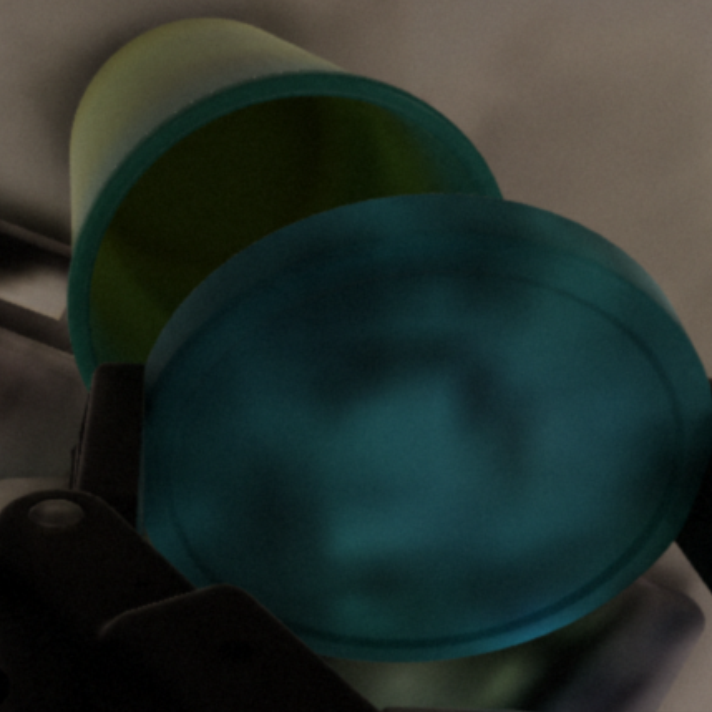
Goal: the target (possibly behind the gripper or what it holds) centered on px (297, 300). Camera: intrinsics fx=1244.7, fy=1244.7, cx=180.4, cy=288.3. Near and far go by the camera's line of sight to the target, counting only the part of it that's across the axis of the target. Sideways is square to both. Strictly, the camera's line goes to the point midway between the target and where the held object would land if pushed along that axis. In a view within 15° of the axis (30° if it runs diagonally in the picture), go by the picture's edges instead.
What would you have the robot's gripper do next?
Swing the grasped workpiece's back end 15° right and 4° towards the camera, pivoting on its leading end. Move the grasped workpiece 0.0031 m left and 0.0118 m towards the camera. Then slide it straight on.
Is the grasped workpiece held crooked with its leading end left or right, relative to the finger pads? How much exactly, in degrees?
0°
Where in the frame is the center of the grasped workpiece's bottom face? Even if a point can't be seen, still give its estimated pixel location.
[409, 428]
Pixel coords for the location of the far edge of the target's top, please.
[401, 456]
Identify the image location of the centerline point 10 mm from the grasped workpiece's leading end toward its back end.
[420, 481]
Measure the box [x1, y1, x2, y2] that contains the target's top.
[68, 76, 516, 495]
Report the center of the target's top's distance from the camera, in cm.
18.1 cm
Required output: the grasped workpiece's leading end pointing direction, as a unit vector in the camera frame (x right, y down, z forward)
[0.01, -0.57, 0.82]
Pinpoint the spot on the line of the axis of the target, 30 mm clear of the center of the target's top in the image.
[361, 400]
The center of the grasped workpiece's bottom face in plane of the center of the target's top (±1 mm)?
no
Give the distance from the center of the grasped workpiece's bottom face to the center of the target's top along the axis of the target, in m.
0.0240
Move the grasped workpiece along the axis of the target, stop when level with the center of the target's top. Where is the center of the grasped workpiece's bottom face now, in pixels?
[353, 346]
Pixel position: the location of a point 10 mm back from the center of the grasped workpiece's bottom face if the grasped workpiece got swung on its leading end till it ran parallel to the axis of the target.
[436, 468]
